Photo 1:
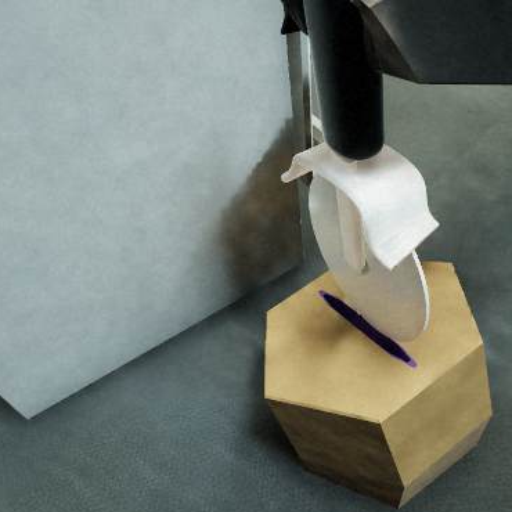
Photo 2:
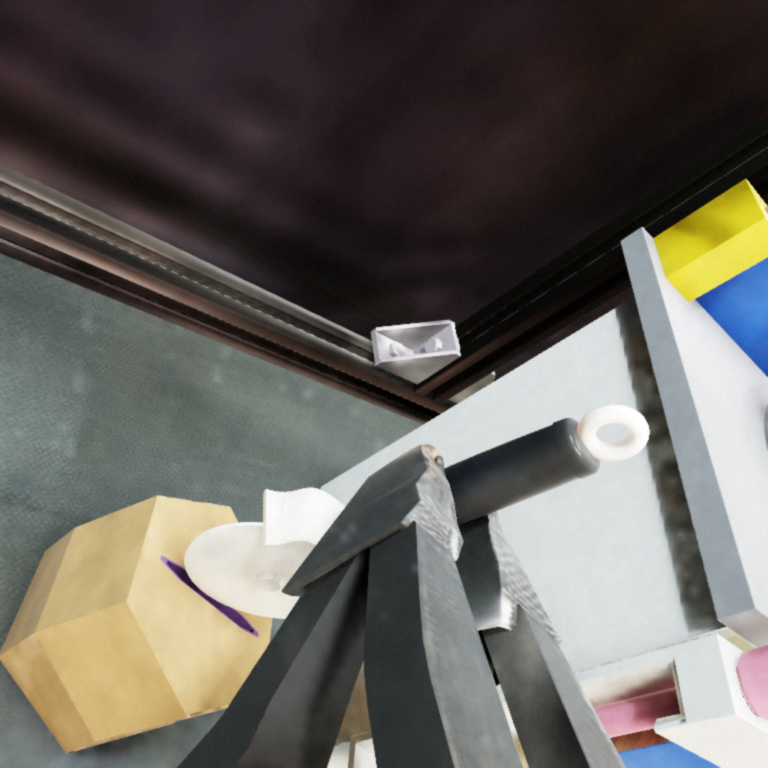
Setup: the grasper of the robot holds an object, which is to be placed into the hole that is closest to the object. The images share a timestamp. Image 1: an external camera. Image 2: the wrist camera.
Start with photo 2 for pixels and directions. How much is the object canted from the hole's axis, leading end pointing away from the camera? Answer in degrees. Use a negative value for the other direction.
11
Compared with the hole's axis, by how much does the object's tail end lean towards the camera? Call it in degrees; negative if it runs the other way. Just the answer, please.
11
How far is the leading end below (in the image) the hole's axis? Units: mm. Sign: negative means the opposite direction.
-0.5
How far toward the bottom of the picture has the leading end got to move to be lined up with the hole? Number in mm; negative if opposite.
0.5
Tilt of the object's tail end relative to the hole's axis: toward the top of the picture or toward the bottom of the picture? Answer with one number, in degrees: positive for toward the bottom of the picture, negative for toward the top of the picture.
-2
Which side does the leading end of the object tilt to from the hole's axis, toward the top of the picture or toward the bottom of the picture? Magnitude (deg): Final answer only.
Down, 2 degrees
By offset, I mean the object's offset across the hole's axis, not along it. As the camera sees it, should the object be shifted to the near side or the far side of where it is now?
the far side
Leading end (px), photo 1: (369, 321)
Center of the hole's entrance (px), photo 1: (362, 324)
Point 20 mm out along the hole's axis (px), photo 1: (342, 264)
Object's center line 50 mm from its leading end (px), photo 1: (353, 140)
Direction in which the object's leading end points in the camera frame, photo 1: [0.09, 0.64, 0.76]
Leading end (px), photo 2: (212, 596)
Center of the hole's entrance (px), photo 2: (212, 598)
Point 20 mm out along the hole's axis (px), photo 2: (276, 577)
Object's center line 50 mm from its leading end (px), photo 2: (361, 538)
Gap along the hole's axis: 1.7 mm
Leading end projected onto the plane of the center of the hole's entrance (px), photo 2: (207, 598)
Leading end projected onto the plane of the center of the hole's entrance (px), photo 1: (370, 326)
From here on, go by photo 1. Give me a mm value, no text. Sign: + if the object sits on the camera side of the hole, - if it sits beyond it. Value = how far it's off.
1.4
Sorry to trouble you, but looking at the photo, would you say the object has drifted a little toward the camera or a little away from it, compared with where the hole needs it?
toward
